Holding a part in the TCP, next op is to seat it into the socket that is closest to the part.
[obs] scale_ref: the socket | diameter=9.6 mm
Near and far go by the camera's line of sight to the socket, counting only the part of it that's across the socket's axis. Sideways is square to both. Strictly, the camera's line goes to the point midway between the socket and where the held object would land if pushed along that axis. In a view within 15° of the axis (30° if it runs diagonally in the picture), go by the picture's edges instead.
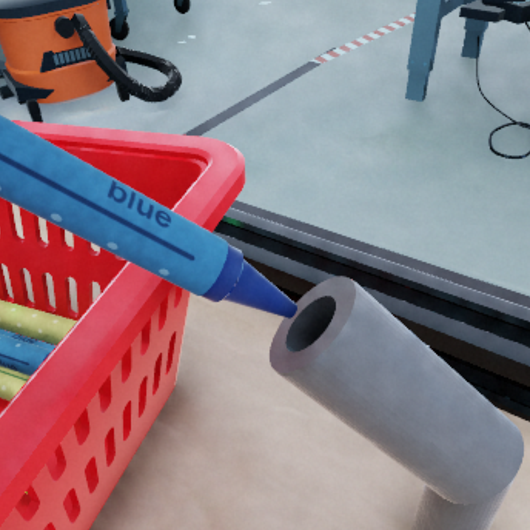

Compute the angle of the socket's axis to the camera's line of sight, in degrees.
63°

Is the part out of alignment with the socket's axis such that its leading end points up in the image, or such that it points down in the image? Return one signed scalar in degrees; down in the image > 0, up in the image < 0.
-10

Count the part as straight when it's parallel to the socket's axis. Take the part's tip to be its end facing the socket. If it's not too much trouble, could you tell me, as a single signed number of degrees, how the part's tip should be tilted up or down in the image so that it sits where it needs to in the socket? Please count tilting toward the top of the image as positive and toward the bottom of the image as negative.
-10°

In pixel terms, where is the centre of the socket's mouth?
(309, 323)

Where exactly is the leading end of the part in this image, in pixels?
(294, 312)

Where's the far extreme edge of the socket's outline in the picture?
(298, 314)

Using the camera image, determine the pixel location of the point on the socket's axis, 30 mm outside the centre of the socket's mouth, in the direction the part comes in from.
(139, 183)

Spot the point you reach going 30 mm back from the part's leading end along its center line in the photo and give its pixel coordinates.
(98, 208)

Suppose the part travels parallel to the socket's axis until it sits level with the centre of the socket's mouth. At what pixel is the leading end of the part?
(308, 323)
